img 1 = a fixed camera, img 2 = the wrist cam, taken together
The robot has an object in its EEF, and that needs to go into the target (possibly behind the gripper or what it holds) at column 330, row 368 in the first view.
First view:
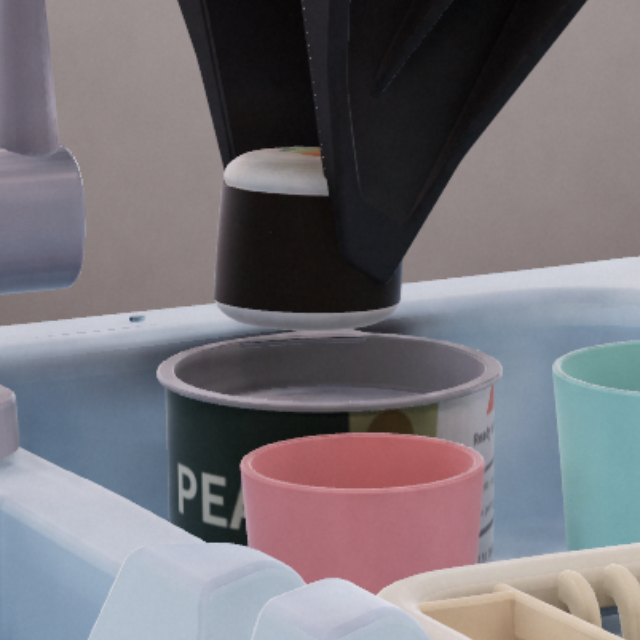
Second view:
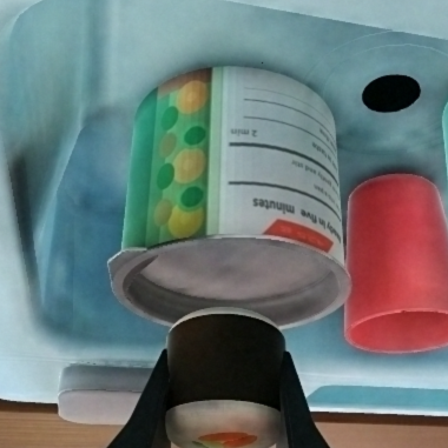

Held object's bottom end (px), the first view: x=305, y=323
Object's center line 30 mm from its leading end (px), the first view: x=312, y=167
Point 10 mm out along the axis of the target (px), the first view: x=329, y=317
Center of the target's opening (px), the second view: x=233, y=292
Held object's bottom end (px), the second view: x=226, y=328
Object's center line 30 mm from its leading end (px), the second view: x=224, y=434
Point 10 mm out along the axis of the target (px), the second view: x=233, y=325
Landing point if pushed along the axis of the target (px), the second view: x=227, y=298
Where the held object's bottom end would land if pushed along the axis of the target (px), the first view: x=306, y=369
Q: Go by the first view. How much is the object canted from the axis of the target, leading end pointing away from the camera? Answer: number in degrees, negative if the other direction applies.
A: -3
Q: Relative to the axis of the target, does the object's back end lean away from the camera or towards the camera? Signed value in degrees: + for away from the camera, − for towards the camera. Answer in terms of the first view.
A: 3
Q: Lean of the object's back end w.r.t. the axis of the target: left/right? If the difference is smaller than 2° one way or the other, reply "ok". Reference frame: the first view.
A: Right
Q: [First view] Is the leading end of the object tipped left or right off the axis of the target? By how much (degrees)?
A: Left, 3°
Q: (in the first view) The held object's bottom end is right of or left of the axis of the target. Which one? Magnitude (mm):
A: Left, 4.6 mm
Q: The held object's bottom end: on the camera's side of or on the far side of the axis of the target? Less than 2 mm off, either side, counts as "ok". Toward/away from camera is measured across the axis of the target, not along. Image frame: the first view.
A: ok
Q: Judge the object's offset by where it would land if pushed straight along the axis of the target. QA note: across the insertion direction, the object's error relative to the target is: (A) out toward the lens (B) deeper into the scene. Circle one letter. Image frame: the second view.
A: B
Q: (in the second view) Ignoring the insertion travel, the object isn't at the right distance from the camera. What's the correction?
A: Bring it closer to the camera.
